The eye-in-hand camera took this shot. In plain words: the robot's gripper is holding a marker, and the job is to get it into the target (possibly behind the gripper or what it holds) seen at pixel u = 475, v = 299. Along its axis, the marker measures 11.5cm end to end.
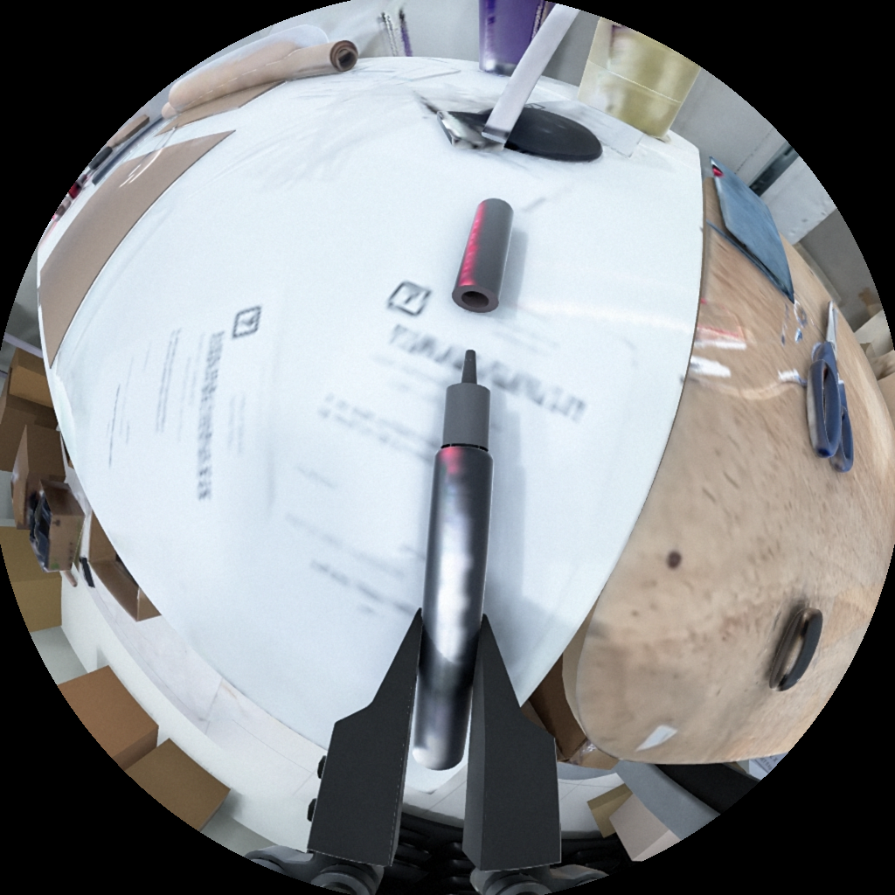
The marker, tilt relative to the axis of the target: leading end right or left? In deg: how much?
8° left

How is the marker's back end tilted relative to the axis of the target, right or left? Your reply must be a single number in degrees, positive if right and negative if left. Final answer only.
8

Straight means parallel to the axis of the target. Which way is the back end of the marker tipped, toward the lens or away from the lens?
Toward the lens

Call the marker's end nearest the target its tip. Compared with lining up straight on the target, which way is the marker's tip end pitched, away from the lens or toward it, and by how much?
Away from the lens, 6°

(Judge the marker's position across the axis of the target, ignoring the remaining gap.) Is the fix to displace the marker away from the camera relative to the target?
Yes

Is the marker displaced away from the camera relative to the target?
No

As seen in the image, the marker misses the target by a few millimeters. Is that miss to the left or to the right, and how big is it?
To the right, 2.1 mm

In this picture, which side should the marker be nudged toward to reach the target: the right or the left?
It should be nudged toward the left.
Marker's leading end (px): (470, 351)
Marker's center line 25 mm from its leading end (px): (465, 439)
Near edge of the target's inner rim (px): (476, 291)
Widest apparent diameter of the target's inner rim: 28 px
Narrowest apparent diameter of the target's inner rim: 16 px
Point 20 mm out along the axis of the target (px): (462, 353)
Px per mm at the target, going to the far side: 1.7
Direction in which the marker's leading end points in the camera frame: [0.08, -0.97, 0.23]

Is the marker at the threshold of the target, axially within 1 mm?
No
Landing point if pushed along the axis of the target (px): (484, 288)
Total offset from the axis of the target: 7.1 mm
